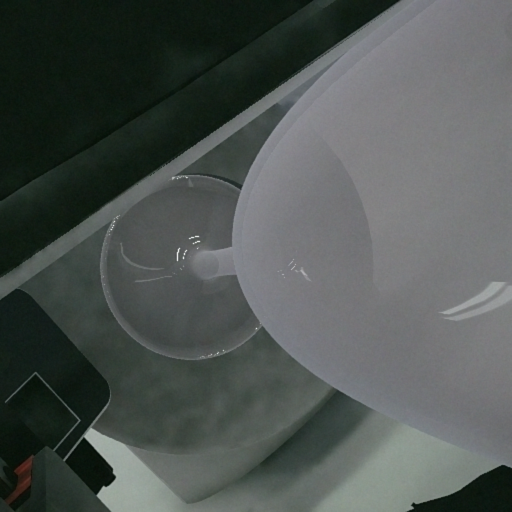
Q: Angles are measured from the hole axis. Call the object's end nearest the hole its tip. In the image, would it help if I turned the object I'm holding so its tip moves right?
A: Yes
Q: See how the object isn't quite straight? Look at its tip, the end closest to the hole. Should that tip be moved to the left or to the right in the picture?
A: Right
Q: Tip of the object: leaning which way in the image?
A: Left
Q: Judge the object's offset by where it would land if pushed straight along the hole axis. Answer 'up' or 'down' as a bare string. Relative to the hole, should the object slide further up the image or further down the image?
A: up
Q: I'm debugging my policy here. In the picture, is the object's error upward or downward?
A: Downward
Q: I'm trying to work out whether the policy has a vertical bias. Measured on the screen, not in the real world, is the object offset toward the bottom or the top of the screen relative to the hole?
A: Bottom
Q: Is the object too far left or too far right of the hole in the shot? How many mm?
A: Left, 3 mm
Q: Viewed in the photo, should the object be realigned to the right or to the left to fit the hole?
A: Right
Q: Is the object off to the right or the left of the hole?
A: It's off to the left.
